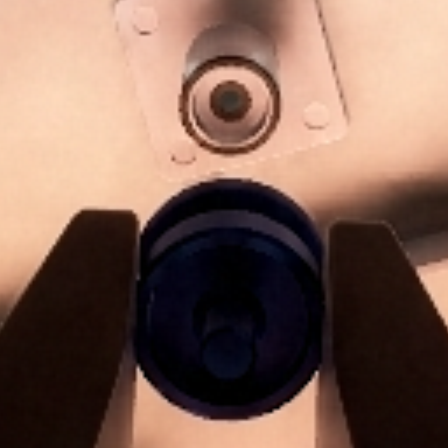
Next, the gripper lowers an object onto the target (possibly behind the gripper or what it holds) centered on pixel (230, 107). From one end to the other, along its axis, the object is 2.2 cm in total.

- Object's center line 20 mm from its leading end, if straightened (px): [228, 371]

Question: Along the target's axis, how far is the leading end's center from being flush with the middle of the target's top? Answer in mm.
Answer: Hard to tell from nearly end-on: probably 16 to 33 mm. A side view would settle it.
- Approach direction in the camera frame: [0.01, -0.31, 0.95]

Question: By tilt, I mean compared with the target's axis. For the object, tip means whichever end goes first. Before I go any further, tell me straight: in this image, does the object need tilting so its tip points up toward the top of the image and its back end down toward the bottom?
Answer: Yes

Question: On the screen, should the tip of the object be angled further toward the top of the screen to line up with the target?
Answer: Yes
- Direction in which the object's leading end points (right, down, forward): [0.01, -0.24, 0.97]
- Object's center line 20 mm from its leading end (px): [228, 348]

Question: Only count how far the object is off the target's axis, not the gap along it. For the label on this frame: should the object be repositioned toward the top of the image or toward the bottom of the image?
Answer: Top

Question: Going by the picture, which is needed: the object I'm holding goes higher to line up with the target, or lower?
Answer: higher
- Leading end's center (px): [230, 273]
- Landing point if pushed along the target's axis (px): [232, 200]
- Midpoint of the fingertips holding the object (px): [218, 265]
